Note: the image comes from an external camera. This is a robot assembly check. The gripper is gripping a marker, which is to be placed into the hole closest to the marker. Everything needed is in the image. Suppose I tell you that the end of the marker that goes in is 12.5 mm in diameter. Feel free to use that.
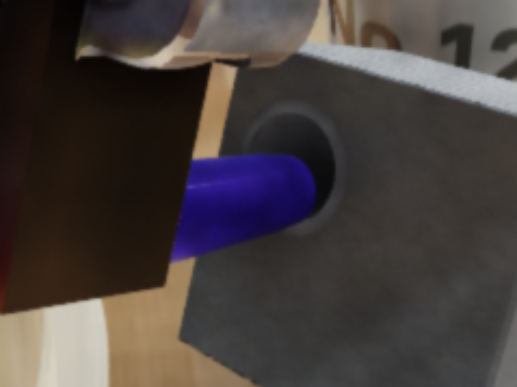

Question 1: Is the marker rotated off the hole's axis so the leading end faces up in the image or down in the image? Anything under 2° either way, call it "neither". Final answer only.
up
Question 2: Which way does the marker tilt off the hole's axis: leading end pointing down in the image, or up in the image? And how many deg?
up, 4°
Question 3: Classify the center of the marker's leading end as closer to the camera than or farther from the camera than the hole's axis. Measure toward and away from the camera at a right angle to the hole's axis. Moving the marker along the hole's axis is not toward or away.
closer
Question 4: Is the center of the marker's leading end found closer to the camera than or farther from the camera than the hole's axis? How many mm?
closer, 4.9 mm
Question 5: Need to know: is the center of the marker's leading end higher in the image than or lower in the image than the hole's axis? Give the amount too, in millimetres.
lower, 3.0 mm
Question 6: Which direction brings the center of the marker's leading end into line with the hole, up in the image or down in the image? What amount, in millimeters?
up, 3.0 mm
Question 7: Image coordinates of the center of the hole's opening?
(288, 167)
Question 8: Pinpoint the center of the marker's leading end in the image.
(287, 189)
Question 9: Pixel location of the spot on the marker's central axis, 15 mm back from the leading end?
(211, 203)
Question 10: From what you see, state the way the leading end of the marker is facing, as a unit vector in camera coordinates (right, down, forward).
[0.72, -0.08, 0.69]
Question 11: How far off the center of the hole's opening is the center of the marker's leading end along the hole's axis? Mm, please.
7.1 mm
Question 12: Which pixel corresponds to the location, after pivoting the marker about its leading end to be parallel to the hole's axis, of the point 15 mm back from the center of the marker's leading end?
(213, 194)
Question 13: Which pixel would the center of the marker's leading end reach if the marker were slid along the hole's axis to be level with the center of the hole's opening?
(318, 187)
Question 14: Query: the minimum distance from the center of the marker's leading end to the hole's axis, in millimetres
5.8 mm
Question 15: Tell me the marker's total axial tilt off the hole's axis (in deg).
5°
